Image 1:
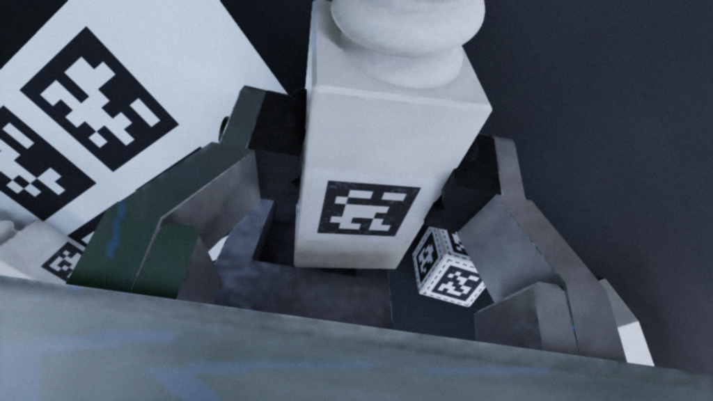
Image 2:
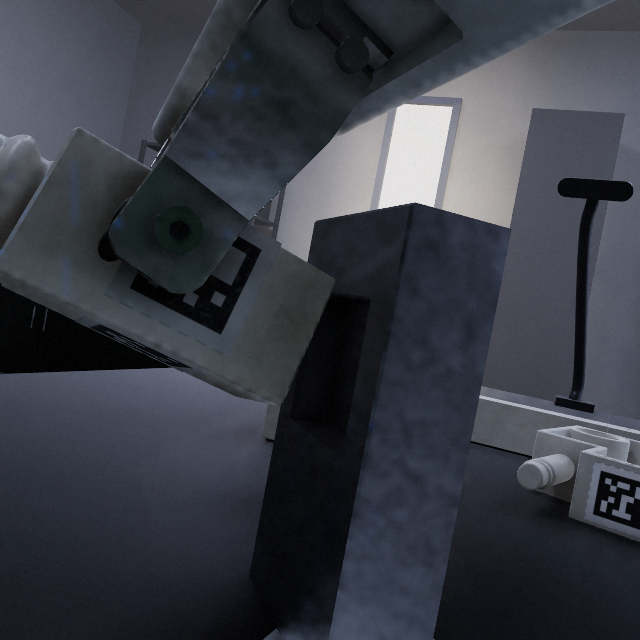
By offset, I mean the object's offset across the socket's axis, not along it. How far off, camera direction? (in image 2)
8.6 mm too far from the camera.
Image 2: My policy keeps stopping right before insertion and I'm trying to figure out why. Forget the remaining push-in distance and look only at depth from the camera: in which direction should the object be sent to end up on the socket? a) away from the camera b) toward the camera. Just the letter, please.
b
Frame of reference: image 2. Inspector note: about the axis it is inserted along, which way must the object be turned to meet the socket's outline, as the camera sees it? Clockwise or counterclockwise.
clockwise
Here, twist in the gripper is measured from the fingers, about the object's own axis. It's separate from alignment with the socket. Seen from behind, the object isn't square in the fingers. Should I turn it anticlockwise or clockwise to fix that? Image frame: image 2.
clockwise
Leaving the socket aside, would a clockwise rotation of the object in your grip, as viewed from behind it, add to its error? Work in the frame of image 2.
No
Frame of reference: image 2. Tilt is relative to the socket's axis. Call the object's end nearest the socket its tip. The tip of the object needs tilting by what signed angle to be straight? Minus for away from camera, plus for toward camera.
+1.6°
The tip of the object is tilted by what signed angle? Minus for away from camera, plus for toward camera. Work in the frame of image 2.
-1.6°
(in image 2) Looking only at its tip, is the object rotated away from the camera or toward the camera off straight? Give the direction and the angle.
Away from the camera, 1.6°
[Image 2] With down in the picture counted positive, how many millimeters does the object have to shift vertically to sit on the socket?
3.5 mm
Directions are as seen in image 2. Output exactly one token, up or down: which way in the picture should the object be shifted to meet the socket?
down
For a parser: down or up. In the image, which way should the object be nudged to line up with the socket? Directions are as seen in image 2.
down
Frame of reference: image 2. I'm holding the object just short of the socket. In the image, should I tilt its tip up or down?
Up
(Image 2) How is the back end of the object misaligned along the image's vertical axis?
Tilted up
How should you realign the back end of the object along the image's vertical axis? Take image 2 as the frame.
Tilt it down
